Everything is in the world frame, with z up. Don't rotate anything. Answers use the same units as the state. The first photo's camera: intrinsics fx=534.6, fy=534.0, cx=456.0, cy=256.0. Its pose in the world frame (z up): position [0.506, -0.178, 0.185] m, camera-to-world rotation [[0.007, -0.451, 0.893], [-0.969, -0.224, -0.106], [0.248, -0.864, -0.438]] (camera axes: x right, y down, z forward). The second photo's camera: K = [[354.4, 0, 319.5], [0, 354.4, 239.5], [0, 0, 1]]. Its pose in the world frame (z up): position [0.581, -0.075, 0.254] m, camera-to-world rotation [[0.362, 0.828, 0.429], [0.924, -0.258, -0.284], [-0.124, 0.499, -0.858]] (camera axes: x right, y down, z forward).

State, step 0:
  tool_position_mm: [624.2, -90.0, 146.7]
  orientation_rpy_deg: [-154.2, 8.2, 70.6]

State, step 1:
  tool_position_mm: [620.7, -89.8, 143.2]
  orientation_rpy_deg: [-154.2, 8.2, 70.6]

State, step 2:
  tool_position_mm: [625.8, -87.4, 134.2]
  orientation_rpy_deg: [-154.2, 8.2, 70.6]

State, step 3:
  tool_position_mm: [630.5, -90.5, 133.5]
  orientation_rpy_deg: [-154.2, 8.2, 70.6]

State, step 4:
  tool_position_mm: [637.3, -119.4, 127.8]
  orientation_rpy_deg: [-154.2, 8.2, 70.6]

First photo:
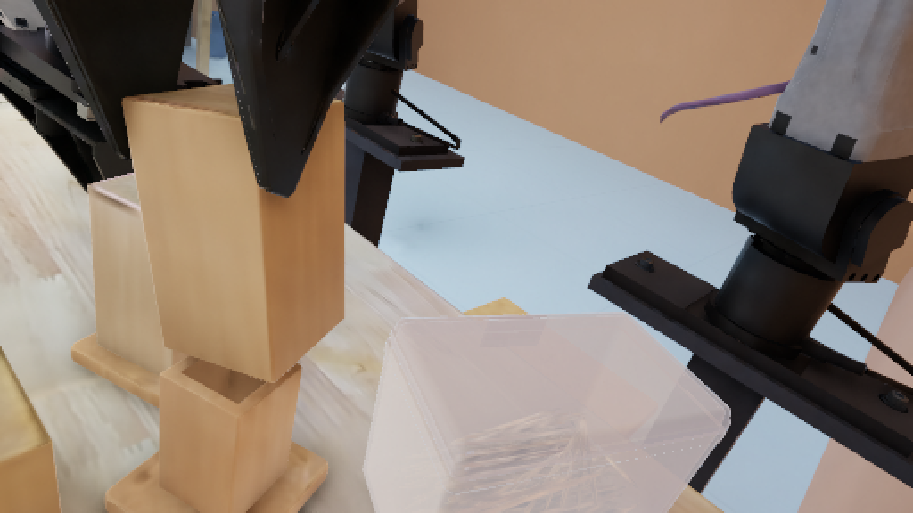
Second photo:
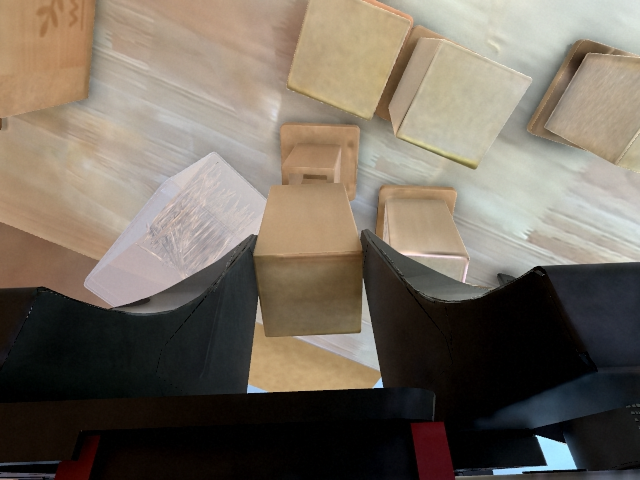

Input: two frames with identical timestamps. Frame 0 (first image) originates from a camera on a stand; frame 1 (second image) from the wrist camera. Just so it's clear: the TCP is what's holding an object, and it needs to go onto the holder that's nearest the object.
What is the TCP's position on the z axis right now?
127.8
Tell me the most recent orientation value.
[-154.2, 8.2, 70.6]
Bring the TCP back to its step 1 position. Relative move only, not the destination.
[-16.6, 29.6, 15.4]
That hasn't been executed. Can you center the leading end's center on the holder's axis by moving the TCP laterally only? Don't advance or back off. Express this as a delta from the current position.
[-13.1, 3.4, 0.0]
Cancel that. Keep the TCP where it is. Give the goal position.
[637.3, -119.4, 127.8]
